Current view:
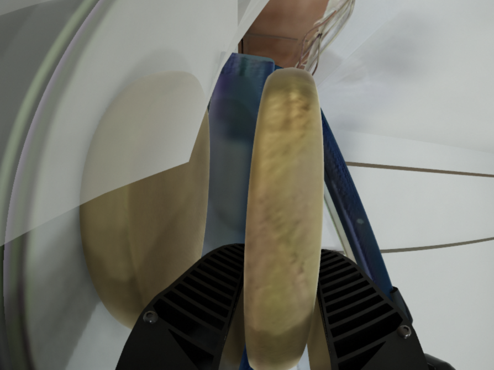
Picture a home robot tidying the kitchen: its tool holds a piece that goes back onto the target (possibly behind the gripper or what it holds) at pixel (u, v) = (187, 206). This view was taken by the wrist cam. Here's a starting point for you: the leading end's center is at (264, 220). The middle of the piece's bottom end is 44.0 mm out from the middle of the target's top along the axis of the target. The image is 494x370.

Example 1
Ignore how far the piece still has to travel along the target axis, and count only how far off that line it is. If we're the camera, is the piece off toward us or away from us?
toward us
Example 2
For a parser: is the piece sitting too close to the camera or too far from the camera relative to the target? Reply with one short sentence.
It is too close to the camera.
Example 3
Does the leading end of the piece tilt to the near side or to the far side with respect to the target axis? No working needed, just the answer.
far side
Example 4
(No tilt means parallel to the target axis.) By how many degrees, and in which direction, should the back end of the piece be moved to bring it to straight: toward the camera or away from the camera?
6°, away from the camera
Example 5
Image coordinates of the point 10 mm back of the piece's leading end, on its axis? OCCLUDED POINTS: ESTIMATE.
(284, 221)
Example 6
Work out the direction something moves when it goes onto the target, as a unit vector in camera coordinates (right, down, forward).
[-0.99, -0.08, -0.10]
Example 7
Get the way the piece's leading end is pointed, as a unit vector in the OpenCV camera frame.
[-1.00, -0.06, 0.00]
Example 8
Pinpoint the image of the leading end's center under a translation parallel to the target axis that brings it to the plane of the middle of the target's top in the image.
(178, 211)
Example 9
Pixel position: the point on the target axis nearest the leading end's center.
(262, 213)
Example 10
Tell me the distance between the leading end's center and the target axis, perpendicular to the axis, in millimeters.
17.8
